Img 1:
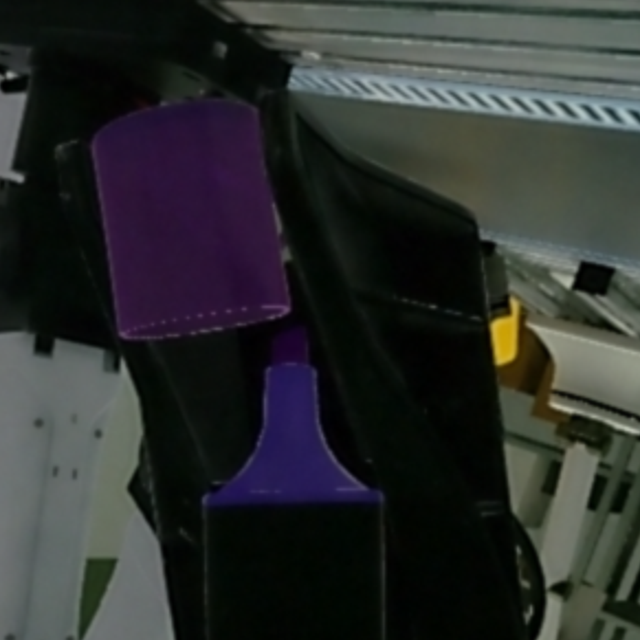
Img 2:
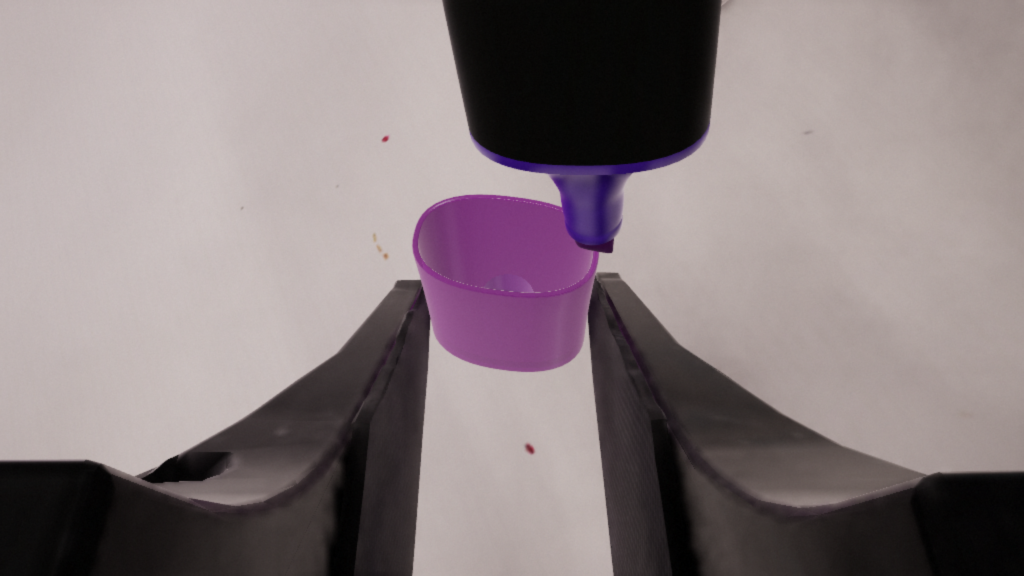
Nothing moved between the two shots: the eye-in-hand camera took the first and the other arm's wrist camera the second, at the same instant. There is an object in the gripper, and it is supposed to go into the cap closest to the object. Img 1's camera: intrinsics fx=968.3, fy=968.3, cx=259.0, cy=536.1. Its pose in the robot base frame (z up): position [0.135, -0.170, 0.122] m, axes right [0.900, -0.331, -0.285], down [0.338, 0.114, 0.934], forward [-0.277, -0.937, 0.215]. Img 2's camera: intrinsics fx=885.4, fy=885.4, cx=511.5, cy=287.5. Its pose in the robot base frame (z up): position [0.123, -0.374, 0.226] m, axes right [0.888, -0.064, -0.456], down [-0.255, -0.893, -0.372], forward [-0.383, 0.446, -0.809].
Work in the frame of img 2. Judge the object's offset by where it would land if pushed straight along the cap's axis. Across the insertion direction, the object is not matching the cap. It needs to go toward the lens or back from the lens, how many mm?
Back from the lens, 1.8 mm.
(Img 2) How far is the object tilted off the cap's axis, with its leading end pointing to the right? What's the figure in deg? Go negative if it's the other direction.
6
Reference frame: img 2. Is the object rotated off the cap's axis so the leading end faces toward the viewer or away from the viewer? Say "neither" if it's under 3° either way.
toward
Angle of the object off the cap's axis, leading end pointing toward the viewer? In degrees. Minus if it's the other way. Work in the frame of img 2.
7
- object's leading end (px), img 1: (290, 326)
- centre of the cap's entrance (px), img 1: (205, 323)
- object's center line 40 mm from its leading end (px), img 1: (294, 585)
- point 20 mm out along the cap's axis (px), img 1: (224, 451)
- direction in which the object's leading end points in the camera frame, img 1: [-0.02, -1.00, 0.02]
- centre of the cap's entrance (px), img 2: (505, 243)
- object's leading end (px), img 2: (596, 250)
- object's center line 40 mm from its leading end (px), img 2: (583, 22)
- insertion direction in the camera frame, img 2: [0.01, 0.45, 0.89]
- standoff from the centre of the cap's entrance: 2.5 mm
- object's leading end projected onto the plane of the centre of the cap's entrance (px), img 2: (595, 259)
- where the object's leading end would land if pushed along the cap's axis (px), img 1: (288, 309)
